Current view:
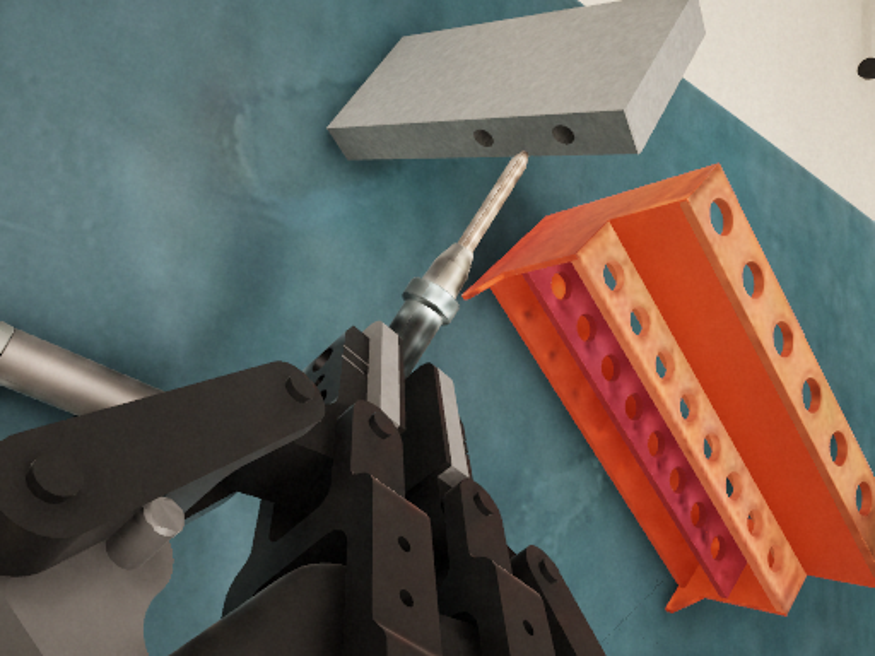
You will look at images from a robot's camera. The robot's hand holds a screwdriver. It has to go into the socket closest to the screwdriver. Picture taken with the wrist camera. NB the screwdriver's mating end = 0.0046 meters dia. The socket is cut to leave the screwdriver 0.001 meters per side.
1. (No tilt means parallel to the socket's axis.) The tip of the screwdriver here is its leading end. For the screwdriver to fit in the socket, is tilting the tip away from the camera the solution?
Yes
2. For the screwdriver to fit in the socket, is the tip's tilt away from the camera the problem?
No
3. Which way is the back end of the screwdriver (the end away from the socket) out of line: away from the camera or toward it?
Away from the camera
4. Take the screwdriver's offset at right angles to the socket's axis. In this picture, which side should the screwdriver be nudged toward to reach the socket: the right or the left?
It should be nudged toward the right.
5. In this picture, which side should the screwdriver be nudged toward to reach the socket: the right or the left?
It should be nudged toward the right.
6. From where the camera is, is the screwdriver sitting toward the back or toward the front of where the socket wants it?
back
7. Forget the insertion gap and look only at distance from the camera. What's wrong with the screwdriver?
Too far from the camera.
